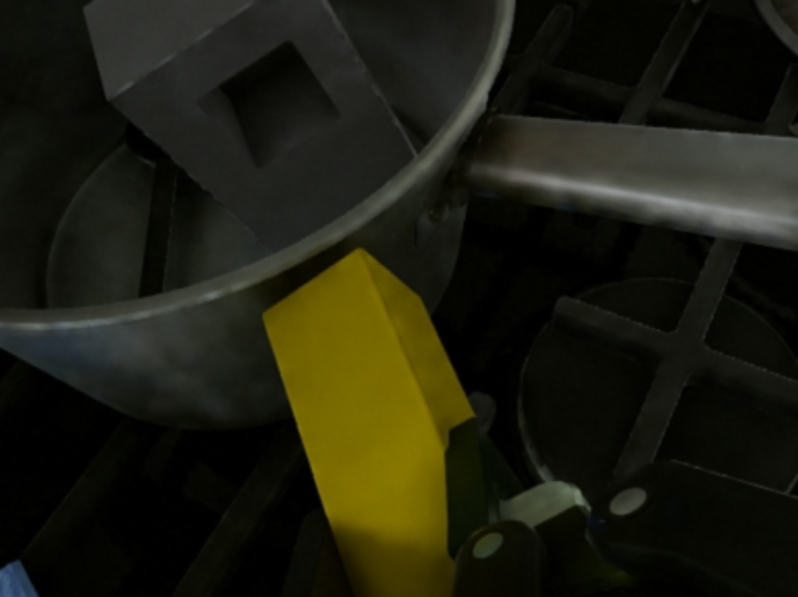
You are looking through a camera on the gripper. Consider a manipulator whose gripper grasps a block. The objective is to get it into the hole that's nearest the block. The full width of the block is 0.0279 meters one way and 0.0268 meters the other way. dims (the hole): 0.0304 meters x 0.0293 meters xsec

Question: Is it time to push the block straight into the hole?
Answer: No. Roll the block 6.3 deg clockwise, as seen from its rear end. Move the block 2.4 mm right and 1.9 mm away from the camera. Then guide it straight in.

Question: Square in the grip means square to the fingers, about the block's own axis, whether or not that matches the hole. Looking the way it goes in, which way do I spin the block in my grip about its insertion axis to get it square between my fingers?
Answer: Clockwise

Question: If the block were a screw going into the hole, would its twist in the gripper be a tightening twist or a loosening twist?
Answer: It would be a loosening twist of 3.0 degrees.

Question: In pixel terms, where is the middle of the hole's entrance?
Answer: x=272, y=109

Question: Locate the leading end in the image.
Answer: x=343, y=304

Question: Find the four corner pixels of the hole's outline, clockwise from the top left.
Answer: x=194, y=101, x=289, y=38, x=342, y=116, x=257, y=169

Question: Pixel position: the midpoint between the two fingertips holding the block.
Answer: x=419, y=509

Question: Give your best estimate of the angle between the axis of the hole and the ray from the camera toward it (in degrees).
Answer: 40.1

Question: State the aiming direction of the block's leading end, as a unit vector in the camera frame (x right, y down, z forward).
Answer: [-0.35, -0.80, 0.49]

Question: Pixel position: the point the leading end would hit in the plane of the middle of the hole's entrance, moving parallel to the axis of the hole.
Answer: x=262, y=107

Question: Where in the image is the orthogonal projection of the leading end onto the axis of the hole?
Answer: x=355, y=304
